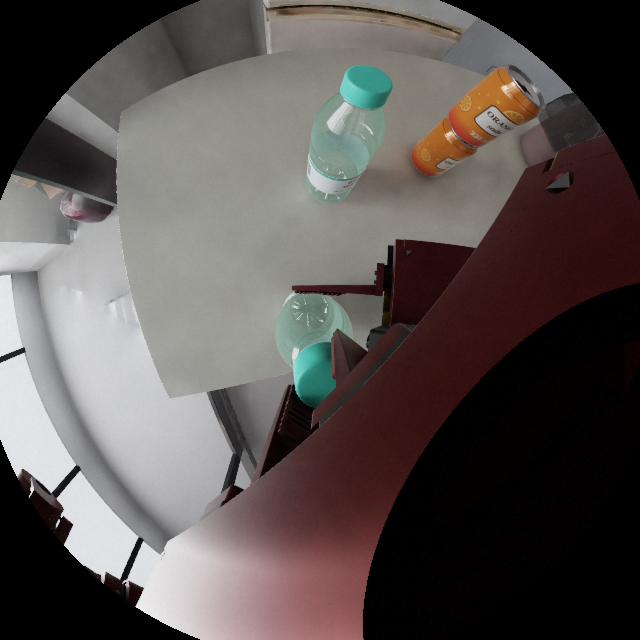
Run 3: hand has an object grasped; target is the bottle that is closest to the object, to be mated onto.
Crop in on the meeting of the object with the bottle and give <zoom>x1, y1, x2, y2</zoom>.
<zoom>260, 310, 380, 430</zoom>
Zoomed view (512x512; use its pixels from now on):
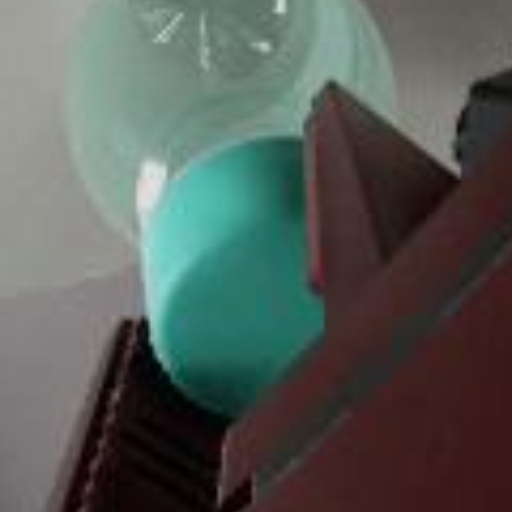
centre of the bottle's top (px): [257, 202]
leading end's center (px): [270, 247]
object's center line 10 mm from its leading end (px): [282, 292]
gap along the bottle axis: 12 mm
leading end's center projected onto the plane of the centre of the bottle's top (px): [261, 216]

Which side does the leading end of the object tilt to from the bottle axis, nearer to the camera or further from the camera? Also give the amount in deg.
10.9 degrees nearer

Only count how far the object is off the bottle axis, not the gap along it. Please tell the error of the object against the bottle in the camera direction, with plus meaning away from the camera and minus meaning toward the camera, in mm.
+2 mm

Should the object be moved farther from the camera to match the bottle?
No
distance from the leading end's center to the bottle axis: 2 mm
